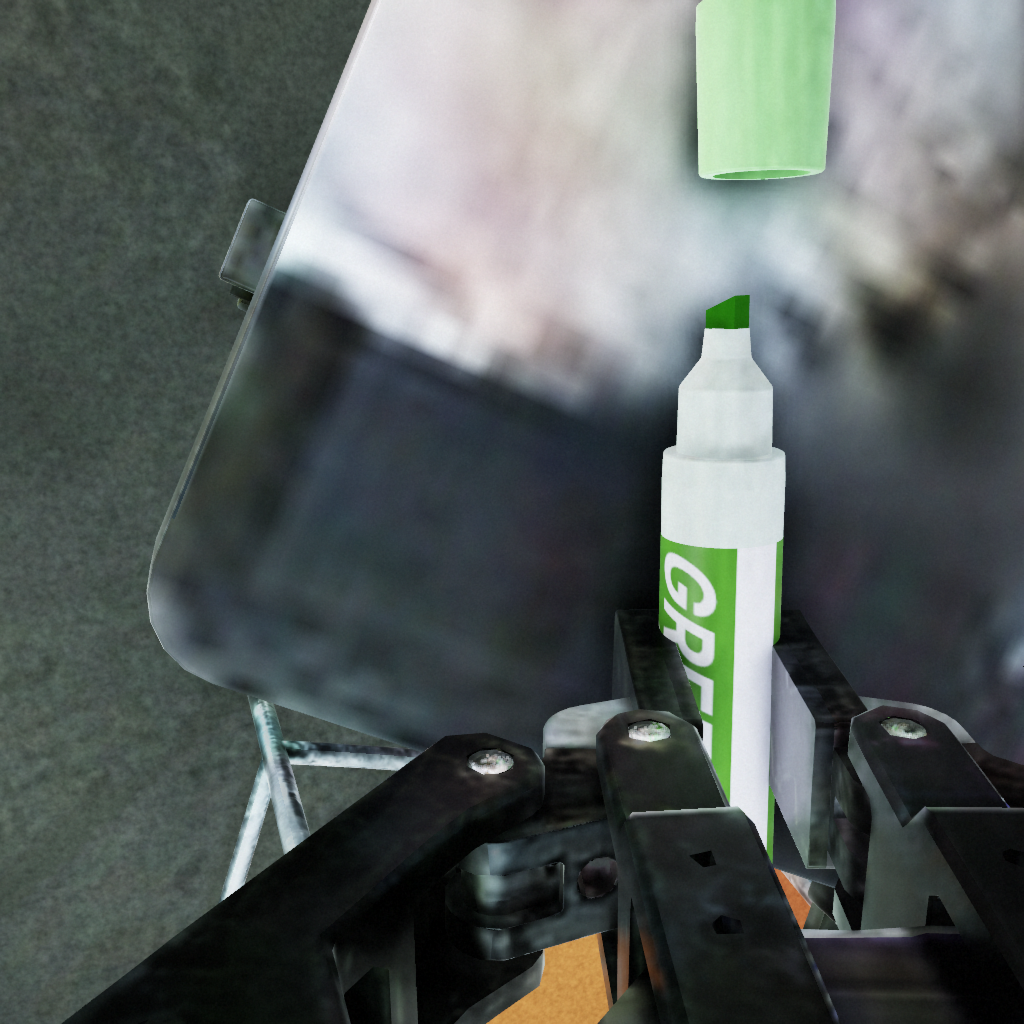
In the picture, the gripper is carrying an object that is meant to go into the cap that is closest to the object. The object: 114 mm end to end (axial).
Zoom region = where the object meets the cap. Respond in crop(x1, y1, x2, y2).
crop(510, 70, 930, 490)
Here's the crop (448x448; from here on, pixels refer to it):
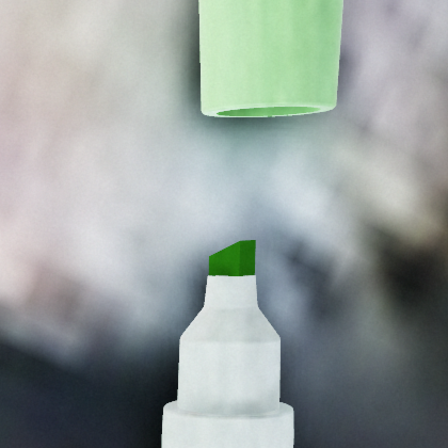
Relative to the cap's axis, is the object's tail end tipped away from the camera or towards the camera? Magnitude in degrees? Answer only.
0°
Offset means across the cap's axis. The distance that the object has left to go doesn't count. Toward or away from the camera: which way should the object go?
Away from the camera
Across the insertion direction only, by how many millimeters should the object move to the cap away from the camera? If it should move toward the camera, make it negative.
+8.9 mm
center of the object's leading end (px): [236, 240]
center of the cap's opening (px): [267, 111]
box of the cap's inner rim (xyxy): [215, 106, 320, 116]
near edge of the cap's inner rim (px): [268, 106]
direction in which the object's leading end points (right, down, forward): [-0.02, -0.98, -0.22]
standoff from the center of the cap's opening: 16.3 mm
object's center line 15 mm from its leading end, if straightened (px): [234, 357]
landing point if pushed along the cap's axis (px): [238, 106]
